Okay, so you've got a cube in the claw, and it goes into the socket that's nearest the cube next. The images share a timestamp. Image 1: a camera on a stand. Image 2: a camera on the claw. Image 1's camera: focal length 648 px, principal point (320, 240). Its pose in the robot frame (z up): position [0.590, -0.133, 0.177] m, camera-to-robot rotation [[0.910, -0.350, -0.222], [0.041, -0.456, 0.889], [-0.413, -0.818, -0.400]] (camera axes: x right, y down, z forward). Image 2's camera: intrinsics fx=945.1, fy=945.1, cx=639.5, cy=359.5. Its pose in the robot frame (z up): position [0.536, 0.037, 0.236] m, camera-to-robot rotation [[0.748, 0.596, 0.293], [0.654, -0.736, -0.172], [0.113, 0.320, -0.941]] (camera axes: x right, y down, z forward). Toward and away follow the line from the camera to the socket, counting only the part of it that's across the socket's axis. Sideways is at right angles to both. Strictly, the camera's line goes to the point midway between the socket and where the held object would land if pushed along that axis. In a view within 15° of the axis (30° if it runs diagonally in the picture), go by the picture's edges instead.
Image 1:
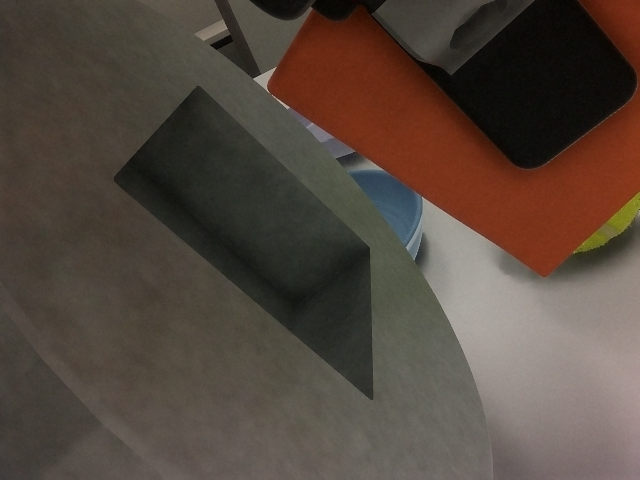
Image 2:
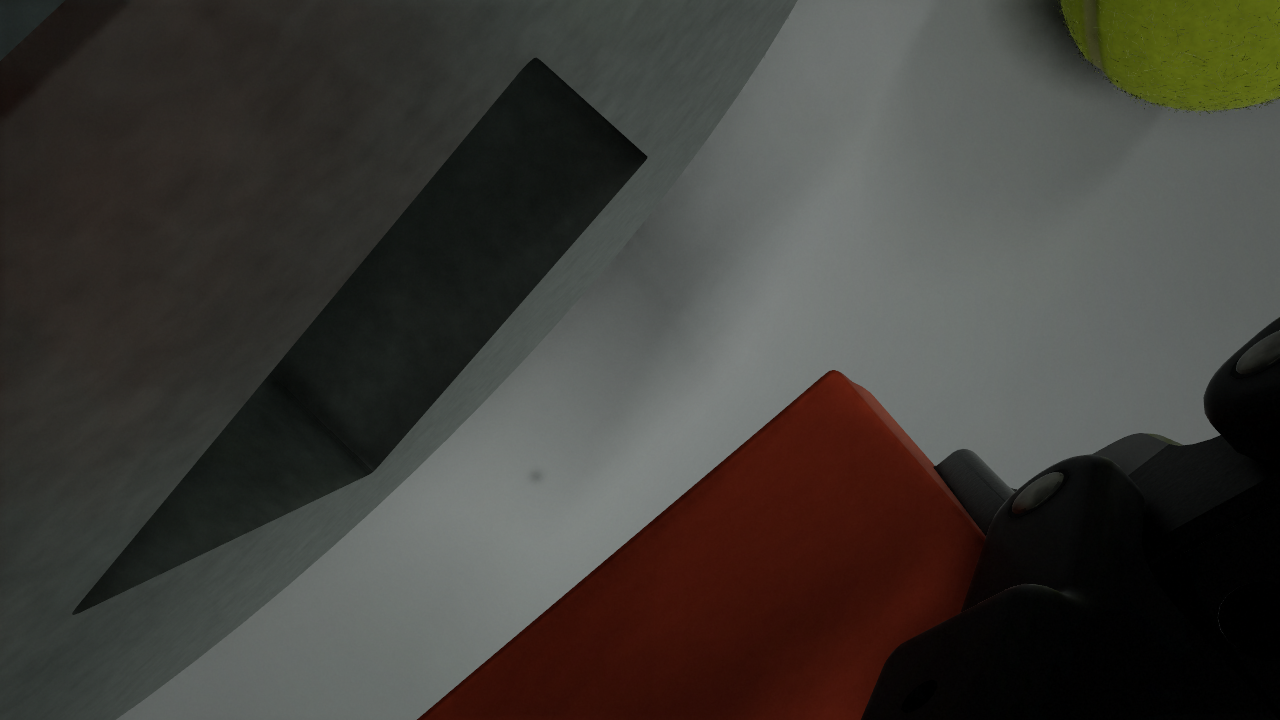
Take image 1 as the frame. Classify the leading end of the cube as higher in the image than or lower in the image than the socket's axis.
Lower

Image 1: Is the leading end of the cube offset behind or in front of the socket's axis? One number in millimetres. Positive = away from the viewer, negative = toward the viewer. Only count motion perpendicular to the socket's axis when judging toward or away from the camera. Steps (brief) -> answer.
Image 1: leading end at (412, 125), socket at (274, 222)
Image 2: leading end at (662, 542), socket at (426, 333)
Let g be the gap along the axis, d the offset away from image 1's camera, and s the offset downward in image 1
s ≈ 4.3 mm
In image 1 it looks 35.7 mm out along the axis: 0.92 g + 0.39 d - 0.01 s = 35.7
In image 2 it looks -1.2 mm across the axis (down is positive): -1.0 d - 0.04 s = -1.2
Solving: g = 38.4 mm, d = 1.0 mm
So: 1.0

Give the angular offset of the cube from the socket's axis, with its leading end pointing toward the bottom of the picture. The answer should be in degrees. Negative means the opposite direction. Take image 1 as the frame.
10

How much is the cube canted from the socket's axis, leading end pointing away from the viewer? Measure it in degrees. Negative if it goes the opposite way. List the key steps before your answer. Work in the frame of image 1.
If it were straight, the cube would be seen about 82° from end-on
It's seen about 73° from end-on
Its rear end leans 82 - 73 = 9° toward the viewer, so its leading end points away from the viewer
So: 9
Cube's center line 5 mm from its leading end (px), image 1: (426, 107)
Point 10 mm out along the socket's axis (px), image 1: (304, 195)
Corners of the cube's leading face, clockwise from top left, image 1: (313, 8), (506, 146), (545, 281), (261, 91)
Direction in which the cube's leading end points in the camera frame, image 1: [-0.54, 0.68, 0.50]
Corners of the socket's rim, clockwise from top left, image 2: (534, 54), (648, 157), (372, 472), (66, 619)
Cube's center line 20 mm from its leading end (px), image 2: (766, 675)
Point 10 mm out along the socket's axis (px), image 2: (486, 389)
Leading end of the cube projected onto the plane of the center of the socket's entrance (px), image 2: (439, 332)
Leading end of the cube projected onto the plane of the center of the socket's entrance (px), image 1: (288, 235)
